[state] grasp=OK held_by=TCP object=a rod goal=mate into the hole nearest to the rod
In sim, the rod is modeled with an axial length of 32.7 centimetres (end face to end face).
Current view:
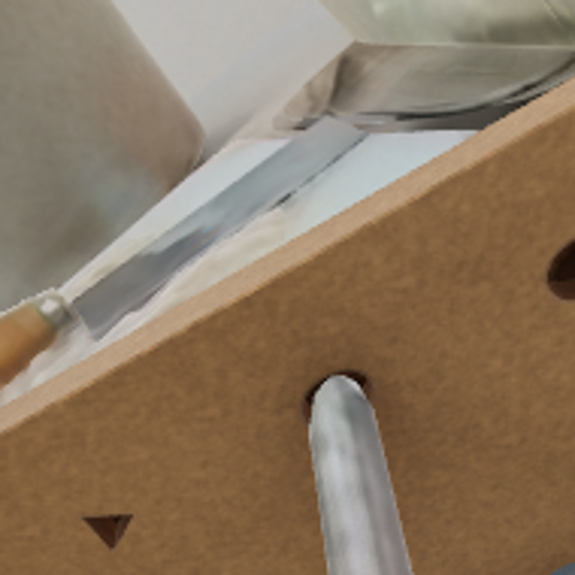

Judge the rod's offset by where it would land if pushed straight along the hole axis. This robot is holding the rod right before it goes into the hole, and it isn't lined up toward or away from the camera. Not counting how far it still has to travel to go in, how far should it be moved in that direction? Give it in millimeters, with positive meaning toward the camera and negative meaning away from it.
-10.4 mm
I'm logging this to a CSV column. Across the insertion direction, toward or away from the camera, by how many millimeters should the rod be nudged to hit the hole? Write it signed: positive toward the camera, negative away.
-10.4
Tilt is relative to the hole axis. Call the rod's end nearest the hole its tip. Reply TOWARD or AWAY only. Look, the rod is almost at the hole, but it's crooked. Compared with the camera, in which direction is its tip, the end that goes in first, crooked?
TOWARD
